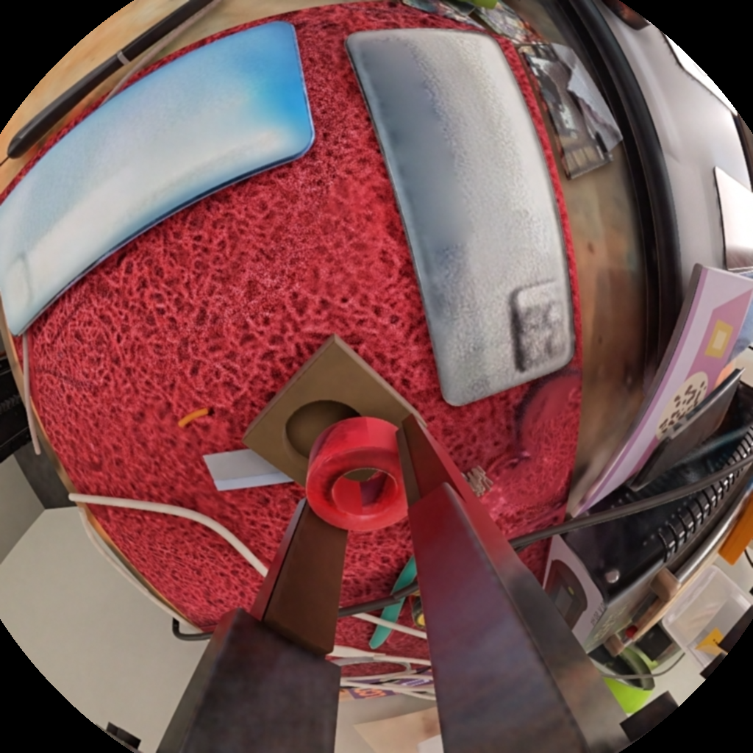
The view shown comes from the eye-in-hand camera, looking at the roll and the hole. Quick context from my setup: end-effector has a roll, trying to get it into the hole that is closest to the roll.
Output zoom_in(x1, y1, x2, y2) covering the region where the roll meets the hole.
zoom_in(230, 310, 480, 560)
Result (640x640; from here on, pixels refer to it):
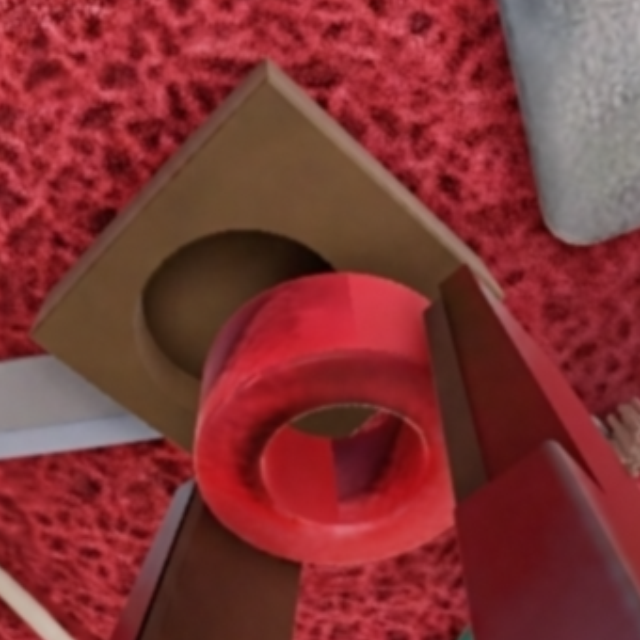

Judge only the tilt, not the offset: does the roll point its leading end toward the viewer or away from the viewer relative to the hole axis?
toward

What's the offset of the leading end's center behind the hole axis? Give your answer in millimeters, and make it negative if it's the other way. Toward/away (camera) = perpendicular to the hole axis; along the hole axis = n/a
-3.1

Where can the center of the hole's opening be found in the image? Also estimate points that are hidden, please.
[245, 333]

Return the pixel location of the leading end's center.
[335, 384]

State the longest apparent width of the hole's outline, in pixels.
223

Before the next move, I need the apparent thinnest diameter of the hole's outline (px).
193

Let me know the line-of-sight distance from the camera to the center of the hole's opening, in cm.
11.2 cm

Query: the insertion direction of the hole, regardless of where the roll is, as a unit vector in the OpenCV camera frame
[-0.15, -0.30, 0.94]

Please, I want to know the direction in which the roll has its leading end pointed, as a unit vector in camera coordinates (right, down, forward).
[-0.11, -0.37, 0.92]

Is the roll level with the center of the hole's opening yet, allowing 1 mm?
no

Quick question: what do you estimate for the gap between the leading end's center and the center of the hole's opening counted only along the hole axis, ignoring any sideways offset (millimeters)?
20.0

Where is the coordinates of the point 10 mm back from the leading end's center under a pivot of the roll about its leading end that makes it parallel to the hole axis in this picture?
[346, 434]

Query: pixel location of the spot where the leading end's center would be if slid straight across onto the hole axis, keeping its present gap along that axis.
[246, 414]

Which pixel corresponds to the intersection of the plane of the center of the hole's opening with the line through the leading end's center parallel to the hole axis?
[320, 306]
